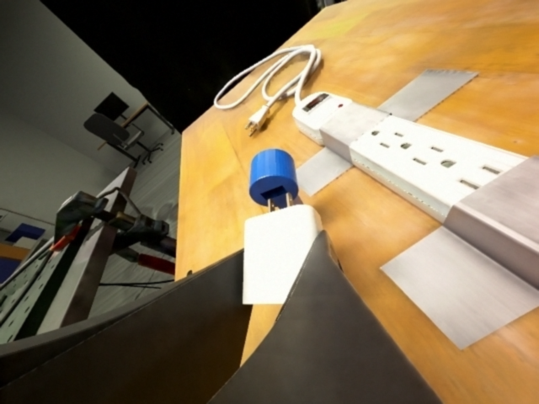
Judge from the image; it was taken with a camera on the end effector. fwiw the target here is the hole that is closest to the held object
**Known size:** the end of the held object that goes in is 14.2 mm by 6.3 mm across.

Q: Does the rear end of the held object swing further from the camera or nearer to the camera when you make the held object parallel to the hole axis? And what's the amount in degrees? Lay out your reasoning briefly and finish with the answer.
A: If it were straight, the held object would be seen about 51° from end-on
It's seen about 60° from end-on
Its rear end leans 60 - 51 = 9° further from the camera, so its leading end points nearer to the camera
Final answer: Nearer, 9°
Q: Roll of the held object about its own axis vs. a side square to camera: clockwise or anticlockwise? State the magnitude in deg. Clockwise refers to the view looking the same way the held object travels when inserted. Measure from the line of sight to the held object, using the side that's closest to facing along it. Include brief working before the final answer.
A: Across its leading end, its midline runs from (270, 199) to (290, 193)
Square to the camera, that would run from (268, 197) to (291, 195)
So it's rolled about 25° anticlockwise
Final answer: Anticlockwise, 25°
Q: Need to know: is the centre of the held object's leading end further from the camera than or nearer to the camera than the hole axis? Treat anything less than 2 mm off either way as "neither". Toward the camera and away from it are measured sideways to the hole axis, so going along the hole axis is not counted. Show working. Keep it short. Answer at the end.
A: Leading end at (279, 196), hole at (273, 193)
Gap along the axis ≈ 3.3 mm
Pushed straight in, it lands at (279, 192)
Its miss has a component of 0.3 px nearer to the camera
Scale that way ≈ 0.99 px/mm
Offset = 0.3 / 0.99 = 0.3 mm
Final answer: neither
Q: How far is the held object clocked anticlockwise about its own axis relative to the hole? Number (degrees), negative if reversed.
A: 2
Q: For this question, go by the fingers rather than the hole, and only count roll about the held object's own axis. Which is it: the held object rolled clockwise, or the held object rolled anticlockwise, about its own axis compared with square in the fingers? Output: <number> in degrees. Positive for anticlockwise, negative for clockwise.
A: 1
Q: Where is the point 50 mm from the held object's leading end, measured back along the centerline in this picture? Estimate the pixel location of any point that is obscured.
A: (287, 284)
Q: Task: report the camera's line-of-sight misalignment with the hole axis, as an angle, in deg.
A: 50°
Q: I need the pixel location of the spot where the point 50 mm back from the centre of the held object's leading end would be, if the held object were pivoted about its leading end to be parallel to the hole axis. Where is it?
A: (285, 282)
